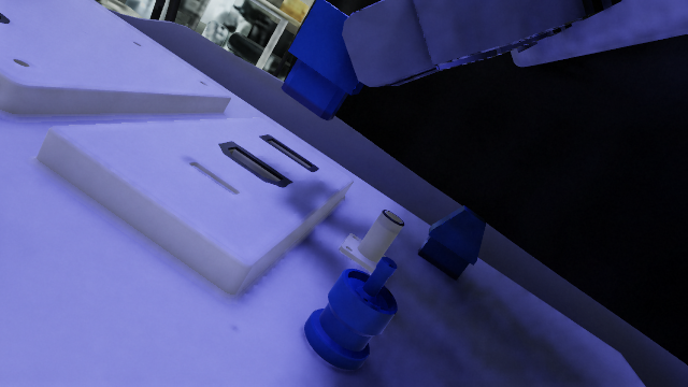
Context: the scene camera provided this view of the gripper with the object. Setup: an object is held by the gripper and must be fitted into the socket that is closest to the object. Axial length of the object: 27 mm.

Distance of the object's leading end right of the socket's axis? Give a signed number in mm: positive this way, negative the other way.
4

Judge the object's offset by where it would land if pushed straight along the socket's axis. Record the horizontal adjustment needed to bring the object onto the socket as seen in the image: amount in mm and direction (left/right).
4 mm left

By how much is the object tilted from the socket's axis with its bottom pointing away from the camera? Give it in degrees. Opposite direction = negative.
4

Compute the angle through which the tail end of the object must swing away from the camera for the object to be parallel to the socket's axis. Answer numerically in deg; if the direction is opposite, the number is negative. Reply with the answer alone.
4
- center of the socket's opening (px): (253,164)
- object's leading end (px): (306,104)
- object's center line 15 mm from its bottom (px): (333,59)
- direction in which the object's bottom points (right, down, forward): [-0.54, 0.78, 0.32]
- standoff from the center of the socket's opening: 24 mm
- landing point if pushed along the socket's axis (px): (265,172)
